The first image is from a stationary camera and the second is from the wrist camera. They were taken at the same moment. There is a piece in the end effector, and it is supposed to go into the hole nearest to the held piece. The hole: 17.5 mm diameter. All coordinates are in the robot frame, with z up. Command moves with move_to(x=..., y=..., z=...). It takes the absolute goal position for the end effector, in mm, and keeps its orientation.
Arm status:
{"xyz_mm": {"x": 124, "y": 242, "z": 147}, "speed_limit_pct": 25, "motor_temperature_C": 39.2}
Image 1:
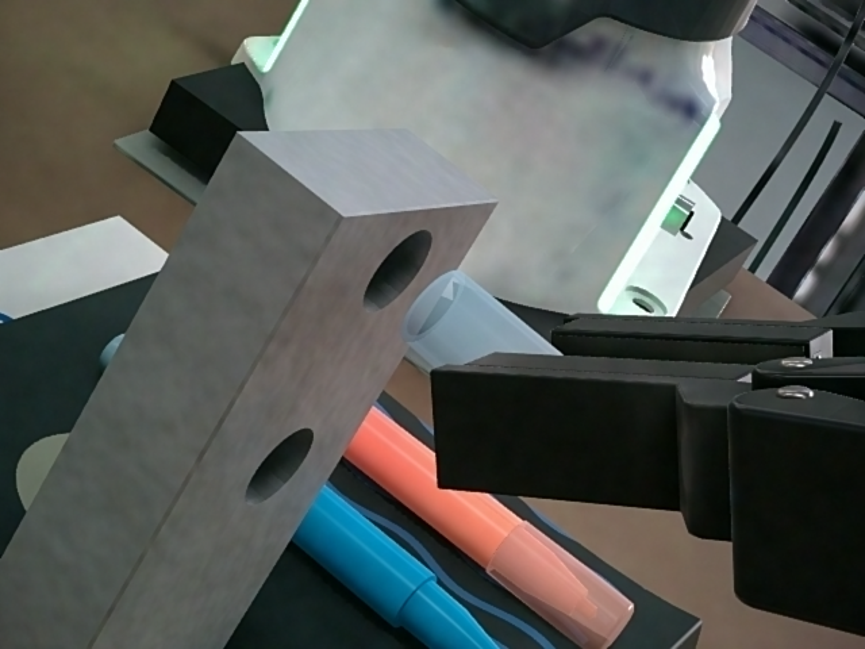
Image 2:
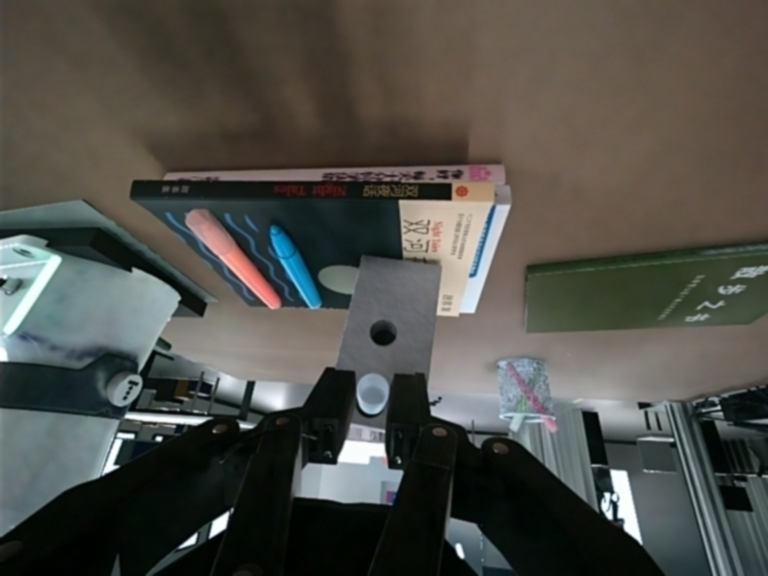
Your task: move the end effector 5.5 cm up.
move_to(x=124, y=242, z=202)
